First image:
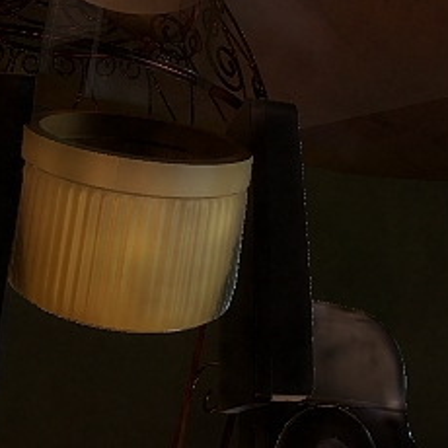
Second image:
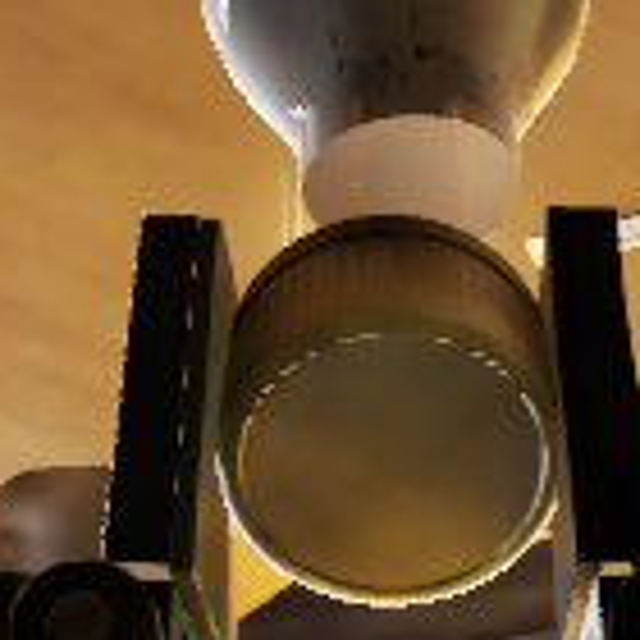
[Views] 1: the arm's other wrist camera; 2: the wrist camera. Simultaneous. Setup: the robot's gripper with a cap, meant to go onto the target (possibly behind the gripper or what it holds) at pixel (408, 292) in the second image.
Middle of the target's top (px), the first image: (127, 71)
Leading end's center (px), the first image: (138, 133)
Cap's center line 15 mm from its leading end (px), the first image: (123, 243)
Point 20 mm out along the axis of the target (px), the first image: (111, 212)
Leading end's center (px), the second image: (387, 364)
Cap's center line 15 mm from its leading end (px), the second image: (390, 438)
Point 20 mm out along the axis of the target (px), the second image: (419, 454)
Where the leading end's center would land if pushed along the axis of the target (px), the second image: (384, 294)
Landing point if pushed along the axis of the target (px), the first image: (144, 73)
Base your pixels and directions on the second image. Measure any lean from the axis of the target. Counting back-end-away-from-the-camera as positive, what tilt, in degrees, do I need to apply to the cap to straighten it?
29 degrees
